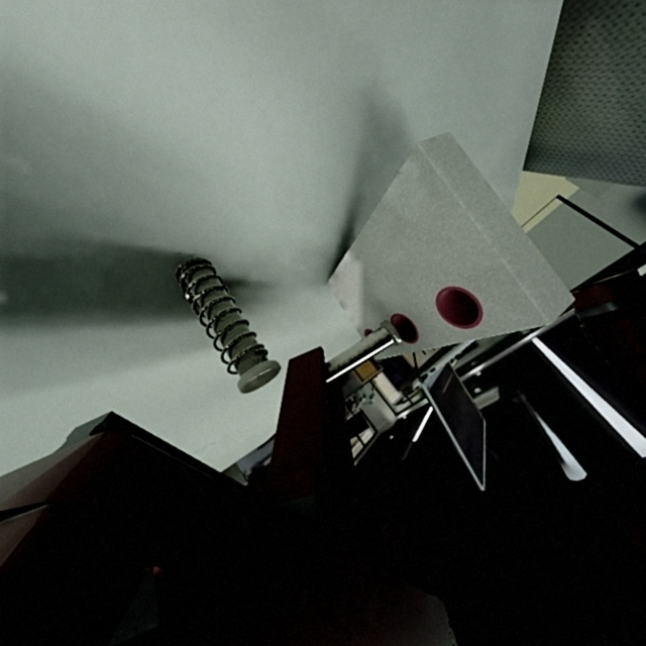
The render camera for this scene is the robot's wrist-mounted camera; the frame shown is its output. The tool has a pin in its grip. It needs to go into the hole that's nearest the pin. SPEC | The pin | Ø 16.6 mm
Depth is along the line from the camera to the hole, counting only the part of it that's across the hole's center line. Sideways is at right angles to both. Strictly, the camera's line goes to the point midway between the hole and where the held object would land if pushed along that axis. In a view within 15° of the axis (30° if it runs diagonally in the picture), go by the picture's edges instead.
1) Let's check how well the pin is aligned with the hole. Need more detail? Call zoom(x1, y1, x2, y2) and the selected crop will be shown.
zoom(300, 280, 450, 430)
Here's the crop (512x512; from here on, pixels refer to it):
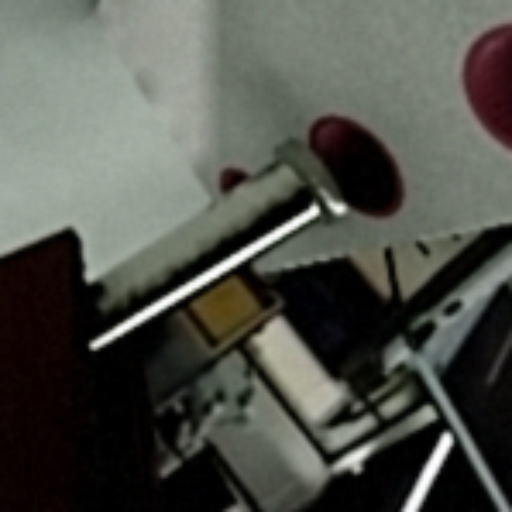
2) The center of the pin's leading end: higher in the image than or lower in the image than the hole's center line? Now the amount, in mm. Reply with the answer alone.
higher, 2 mm
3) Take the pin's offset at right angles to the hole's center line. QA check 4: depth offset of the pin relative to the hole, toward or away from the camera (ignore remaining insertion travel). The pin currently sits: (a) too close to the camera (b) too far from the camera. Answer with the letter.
a
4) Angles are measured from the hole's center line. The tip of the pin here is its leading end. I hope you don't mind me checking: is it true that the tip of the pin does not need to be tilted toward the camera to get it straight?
Yes
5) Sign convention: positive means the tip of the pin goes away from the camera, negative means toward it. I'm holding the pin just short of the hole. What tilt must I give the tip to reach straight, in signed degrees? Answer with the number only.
18.9
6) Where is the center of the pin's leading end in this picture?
(318, 175)
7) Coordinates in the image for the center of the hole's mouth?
(353, 167)
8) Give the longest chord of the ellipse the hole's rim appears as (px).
102 px
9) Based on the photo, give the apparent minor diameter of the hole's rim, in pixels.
59 px
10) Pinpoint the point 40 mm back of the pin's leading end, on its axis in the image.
(119, 305)
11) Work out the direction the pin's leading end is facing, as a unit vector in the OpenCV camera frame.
[0.84, -0.54, 0.01]
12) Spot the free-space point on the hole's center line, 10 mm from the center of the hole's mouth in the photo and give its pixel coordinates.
(313, 196)
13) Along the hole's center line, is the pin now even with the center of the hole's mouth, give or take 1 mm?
no
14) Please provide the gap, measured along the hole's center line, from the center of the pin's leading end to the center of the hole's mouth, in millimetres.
8 mm
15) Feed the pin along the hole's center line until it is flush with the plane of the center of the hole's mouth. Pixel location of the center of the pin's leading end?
(351, 152)
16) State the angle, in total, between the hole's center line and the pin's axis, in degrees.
19.0°
